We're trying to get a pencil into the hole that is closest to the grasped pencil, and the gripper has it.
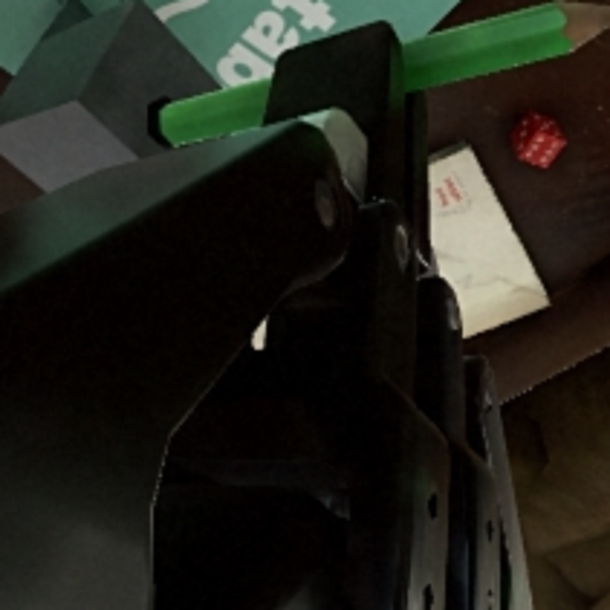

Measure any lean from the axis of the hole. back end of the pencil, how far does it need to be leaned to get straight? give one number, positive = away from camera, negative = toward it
-9°
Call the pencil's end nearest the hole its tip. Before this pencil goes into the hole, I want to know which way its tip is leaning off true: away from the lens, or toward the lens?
Toward the lens
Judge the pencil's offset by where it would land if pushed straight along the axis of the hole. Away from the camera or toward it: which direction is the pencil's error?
Toward the camera.
